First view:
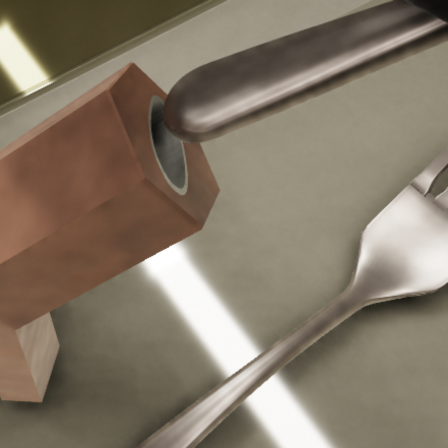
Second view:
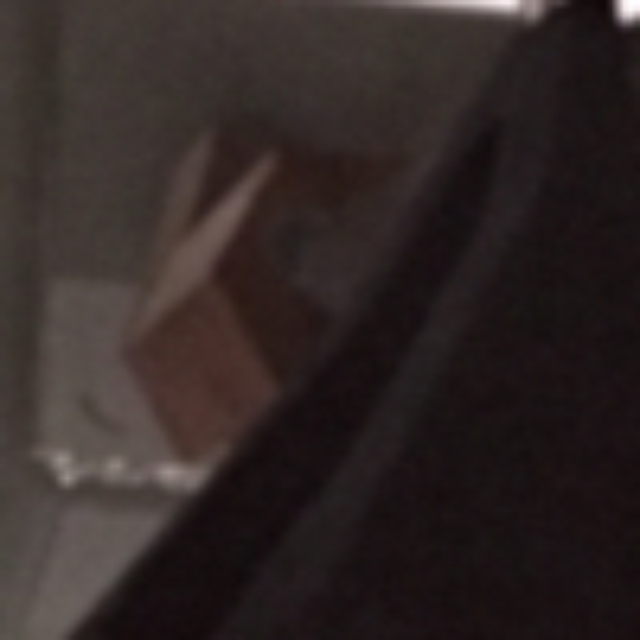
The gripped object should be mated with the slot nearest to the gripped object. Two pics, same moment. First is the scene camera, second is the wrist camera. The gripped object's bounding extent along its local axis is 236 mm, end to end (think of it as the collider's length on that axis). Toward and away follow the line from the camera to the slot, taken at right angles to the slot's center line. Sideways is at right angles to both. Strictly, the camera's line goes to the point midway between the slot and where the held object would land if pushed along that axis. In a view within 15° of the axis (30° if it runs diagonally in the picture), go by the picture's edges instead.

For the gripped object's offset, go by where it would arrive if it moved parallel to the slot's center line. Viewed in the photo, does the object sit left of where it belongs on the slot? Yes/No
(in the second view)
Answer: Yes
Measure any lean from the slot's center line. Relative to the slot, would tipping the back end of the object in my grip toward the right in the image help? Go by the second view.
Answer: No
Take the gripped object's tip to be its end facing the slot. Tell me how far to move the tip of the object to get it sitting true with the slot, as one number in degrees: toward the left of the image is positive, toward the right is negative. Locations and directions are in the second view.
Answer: -6.5°
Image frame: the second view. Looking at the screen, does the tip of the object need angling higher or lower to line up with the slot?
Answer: Higher
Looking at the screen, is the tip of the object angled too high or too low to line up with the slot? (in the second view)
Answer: Too low
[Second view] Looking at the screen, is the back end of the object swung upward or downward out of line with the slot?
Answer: upward
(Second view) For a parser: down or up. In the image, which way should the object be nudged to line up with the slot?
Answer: up
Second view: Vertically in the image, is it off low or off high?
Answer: Low
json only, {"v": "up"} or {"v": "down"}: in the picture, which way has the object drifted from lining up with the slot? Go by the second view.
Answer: {"v": "down"}
